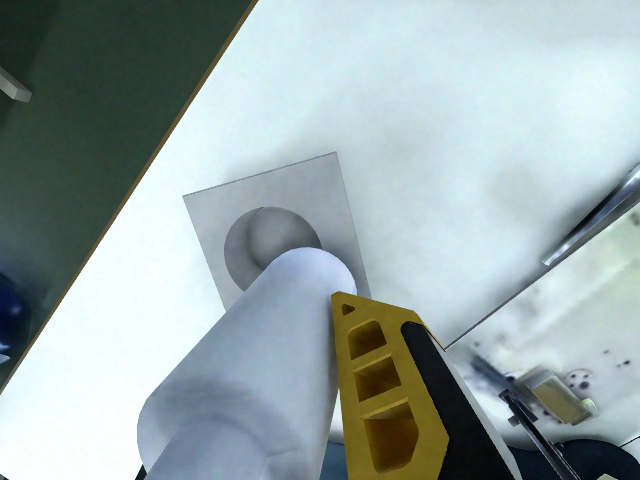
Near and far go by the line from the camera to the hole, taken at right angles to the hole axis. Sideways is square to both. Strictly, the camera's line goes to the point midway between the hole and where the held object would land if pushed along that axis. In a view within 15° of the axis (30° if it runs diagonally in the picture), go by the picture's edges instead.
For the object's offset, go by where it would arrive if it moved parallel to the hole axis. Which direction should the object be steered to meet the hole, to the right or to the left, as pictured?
It should be steered to the left.

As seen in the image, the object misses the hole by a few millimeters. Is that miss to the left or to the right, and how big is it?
To the right, 30 mm

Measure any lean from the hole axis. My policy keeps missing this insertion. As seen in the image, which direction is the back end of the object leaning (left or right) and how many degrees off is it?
Left, 5.4 degrees

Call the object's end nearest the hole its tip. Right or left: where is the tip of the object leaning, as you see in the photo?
right

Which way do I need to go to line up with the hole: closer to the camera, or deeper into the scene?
Closer to the camera.
